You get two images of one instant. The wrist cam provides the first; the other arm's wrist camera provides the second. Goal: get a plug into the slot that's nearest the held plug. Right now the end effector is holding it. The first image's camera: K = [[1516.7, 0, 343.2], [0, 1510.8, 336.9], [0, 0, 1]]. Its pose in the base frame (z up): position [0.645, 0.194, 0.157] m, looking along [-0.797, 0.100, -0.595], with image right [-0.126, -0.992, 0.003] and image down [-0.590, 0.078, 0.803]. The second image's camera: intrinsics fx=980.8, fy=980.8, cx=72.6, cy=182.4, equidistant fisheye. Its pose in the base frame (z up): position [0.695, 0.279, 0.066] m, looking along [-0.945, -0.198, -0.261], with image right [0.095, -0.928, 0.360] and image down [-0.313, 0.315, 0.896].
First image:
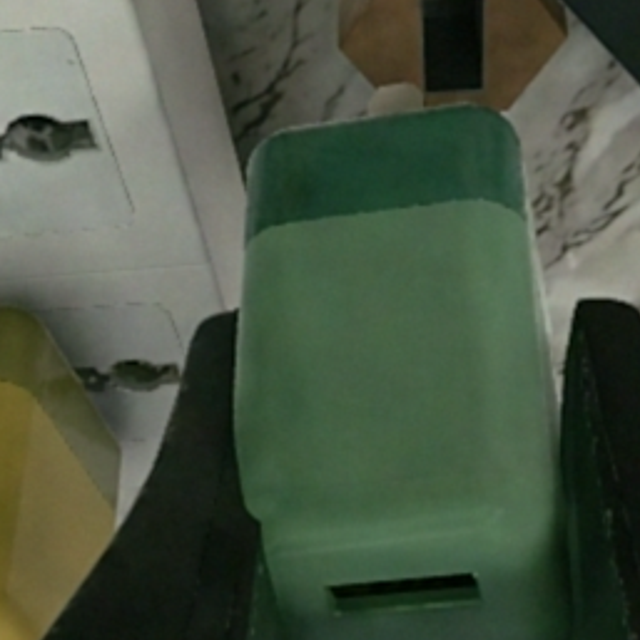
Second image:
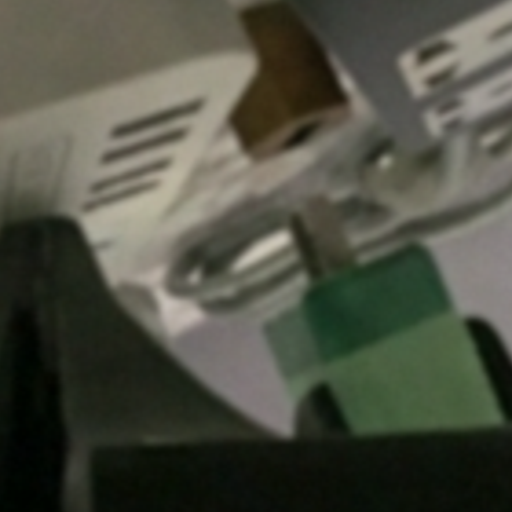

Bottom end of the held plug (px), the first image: (406, 128)
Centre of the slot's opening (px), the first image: (453, 44)
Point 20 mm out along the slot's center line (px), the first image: (461, 170)
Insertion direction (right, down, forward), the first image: [0.00, -0.80, 0.60]
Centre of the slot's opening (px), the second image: (301, 135)
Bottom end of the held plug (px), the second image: (303, 203)
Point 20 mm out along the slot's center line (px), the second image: (343, 226)
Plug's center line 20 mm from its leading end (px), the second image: (344, 299)
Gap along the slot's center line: 13 mm
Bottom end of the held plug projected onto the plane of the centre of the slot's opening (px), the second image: (276, 143)
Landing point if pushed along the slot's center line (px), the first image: (403, 48)
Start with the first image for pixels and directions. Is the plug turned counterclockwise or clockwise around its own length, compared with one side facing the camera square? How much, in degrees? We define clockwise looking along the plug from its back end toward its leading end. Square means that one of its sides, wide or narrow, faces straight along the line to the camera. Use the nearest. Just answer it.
Counterclockwise, 9 degrees
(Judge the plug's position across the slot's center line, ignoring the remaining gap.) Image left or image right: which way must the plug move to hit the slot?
Image right
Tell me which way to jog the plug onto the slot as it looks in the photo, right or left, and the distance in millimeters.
Right, 6 millimeters
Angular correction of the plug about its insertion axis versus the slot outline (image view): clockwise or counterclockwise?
clockwise
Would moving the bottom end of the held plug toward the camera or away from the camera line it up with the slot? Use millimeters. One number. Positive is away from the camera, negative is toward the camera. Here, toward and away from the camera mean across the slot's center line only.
0
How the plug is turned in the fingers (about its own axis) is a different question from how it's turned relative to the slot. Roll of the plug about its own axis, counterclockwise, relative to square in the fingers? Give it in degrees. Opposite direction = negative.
+10
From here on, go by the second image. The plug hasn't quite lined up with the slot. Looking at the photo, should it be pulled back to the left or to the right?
It should be pulled back to the right.
